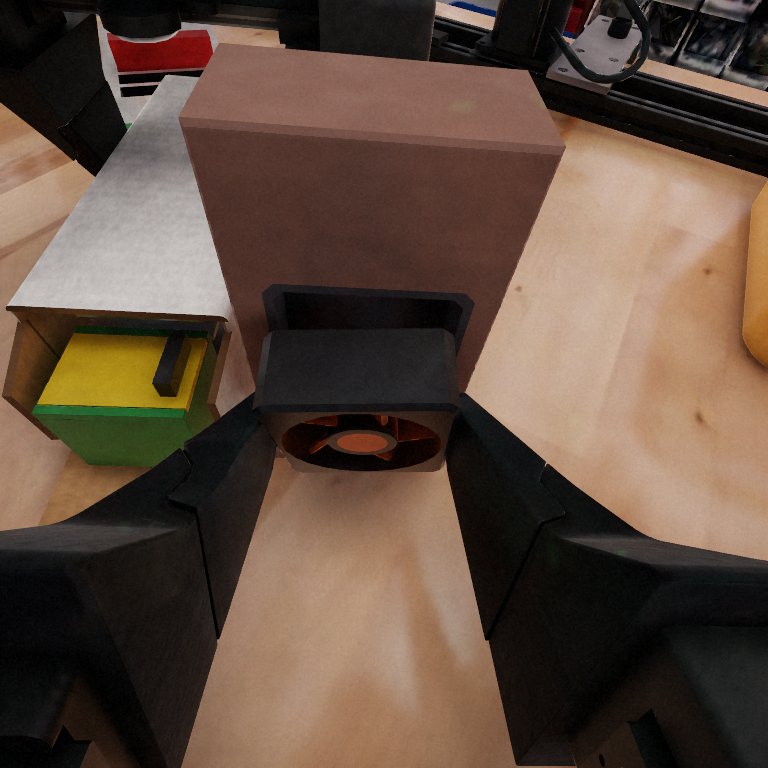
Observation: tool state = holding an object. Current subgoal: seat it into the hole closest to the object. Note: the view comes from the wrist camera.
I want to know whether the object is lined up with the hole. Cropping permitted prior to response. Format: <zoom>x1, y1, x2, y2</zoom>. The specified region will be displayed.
<zoom>170, 250, 480, 560</zoom>
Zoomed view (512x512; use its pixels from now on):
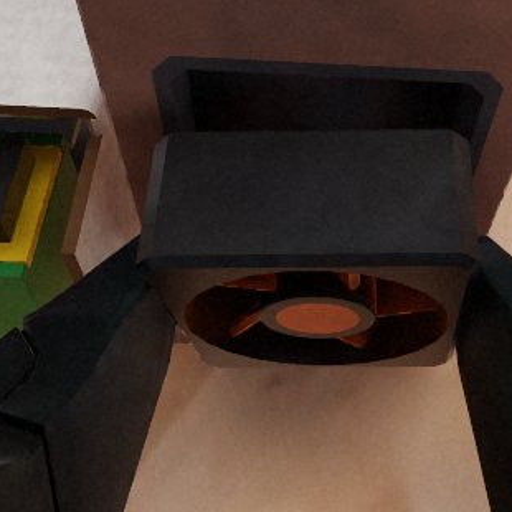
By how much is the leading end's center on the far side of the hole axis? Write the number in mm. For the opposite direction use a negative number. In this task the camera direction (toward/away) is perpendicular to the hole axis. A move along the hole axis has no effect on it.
0.6
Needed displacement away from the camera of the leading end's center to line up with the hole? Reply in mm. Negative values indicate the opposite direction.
-0.6
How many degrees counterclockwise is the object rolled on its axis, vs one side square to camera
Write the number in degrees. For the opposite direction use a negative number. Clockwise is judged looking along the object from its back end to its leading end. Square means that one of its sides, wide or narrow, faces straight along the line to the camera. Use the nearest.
5
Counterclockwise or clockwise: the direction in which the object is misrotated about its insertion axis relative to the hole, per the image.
counterclockwise
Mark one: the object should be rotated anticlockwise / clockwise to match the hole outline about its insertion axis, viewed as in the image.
clockwise
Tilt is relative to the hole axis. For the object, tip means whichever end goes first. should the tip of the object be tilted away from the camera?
yes
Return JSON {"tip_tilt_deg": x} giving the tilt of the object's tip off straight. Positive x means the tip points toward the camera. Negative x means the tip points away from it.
{"tip_tilt_deg": 7}
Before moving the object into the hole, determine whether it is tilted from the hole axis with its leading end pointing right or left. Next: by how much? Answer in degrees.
right, 1 deg
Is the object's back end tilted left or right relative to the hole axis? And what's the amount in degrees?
left, 1 deg
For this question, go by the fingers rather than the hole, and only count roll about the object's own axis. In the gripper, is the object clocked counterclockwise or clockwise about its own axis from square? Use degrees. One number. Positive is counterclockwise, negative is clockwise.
7
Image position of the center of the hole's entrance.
(323, 177)
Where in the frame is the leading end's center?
(321, 204)
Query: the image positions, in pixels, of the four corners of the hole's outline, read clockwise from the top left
(167, 68), (488, 84), (434, 254), (198, 247)
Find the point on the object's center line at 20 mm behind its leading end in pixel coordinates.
(317, 325)
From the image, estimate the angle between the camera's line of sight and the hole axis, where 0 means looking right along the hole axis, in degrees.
51 deg
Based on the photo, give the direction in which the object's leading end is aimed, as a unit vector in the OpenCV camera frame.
[0.00, -0.88, 0.48]
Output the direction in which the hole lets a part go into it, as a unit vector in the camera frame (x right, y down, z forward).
[-0.01, -0.82, 0.58]
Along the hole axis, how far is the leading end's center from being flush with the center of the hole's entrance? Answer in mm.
5.1 mm
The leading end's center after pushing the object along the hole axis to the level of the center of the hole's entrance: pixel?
(321, 179)
